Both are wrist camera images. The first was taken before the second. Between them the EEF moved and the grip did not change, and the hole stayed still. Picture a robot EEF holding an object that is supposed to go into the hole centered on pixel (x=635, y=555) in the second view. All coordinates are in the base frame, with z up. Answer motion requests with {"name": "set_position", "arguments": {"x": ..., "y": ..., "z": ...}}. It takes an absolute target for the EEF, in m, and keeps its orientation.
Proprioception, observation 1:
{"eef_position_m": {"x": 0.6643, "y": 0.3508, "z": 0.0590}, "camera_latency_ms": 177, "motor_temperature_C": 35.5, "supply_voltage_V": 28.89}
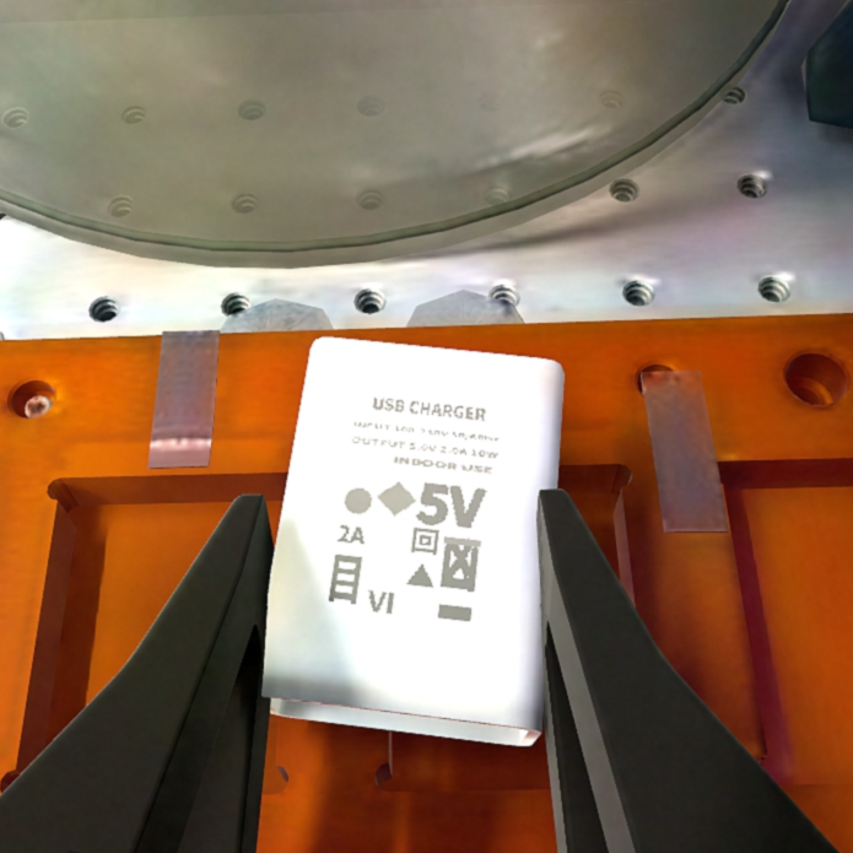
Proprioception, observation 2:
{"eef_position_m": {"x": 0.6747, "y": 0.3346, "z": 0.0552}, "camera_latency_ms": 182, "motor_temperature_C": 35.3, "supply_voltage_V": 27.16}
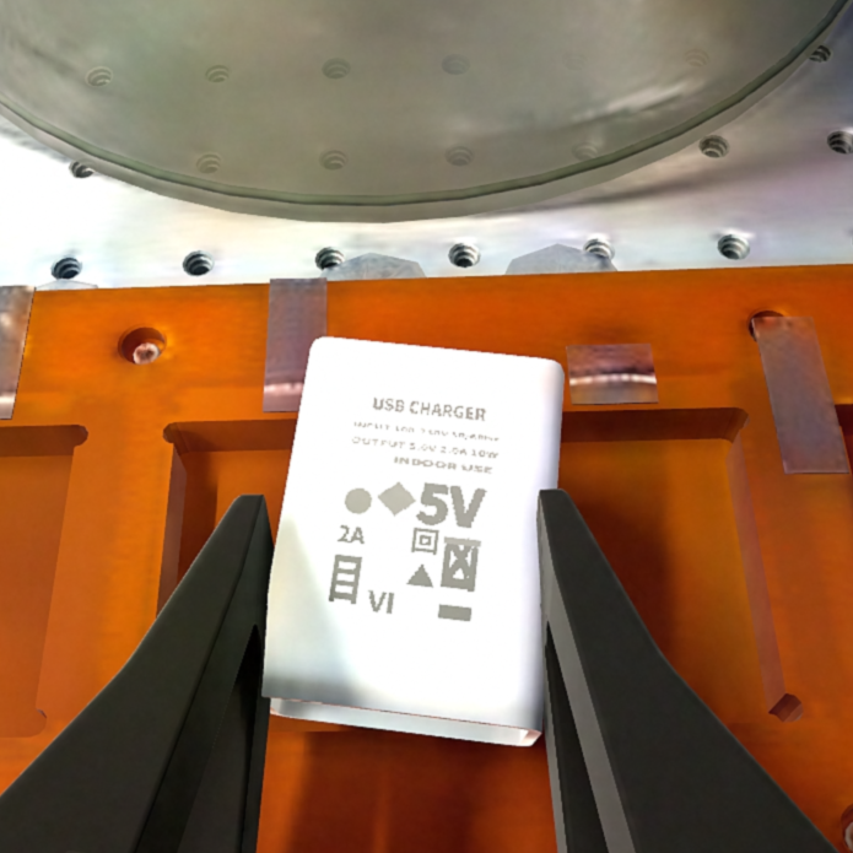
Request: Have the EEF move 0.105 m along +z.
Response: {"name": "set_position", "arguments": {"x": 0.6747, "y": 0.3346, "z": 0.1602}}
